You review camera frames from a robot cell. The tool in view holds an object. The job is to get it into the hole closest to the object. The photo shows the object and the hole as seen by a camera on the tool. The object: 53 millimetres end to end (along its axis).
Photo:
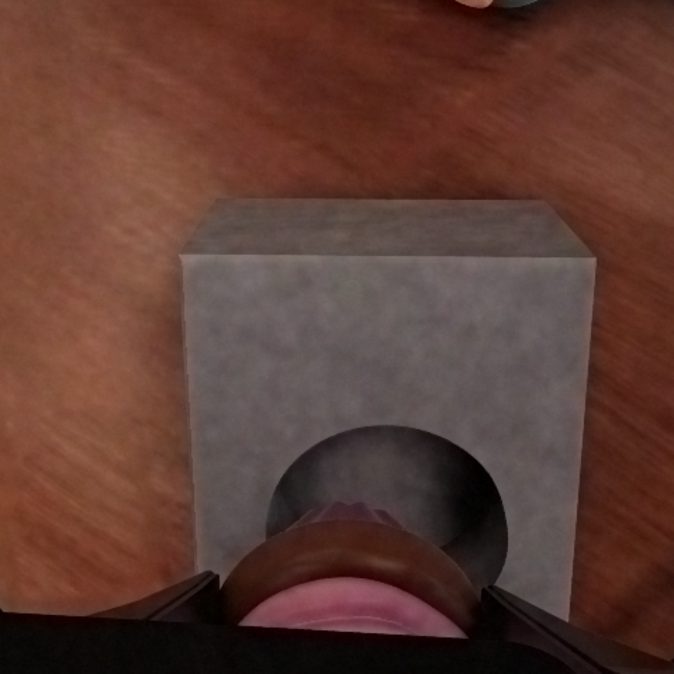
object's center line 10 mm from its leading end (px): (348, 590)

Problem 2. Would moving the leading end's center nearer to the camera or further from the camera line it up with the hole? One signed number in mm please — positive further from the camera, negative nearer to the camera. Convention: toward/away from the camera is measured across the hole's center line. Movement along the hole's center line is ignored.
0.3
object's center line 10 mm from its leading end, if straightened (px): (347, 589)

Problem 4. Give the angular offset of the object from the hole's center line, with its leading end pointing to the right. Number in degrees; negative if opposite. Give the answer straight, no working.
-1

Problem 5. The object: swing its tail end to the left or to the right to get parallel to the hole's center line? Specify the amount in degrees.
1° left
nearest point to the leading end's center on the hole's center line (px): (387, 554)
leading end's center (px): (348, 552)
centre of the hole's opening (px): (386, 534)

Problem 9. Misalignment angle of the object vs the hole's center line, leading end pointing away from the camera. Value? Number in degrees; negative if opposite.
-1
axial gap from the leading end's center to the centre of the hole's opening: 5.8 mm

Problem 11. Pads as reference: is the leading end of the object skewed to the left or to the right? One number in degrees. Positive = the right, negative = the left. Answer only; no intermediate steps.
-1
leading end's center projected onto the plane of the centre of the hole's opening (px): (348, 533)
